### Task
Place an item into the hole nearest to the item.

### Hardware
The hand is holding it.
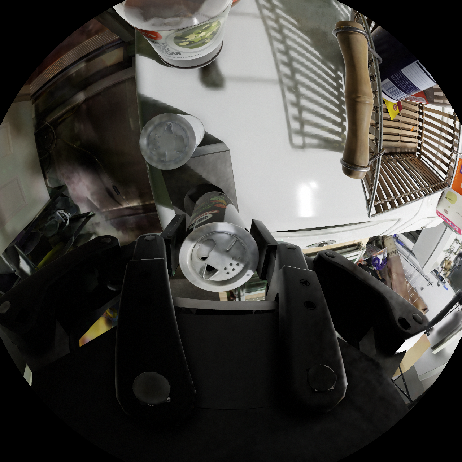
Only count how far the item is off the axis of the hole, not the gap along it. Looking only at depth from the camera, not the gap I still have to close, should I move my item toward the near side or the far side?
Toward the near side.
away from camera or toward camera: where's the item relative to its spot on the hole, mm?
away from camera, 5.8 mm
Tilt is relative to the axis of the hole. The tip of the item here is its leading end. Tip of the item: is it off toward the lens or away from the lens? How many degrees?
Away from the lens, 14°
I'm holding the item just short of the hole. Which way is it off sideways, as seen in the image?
Right.
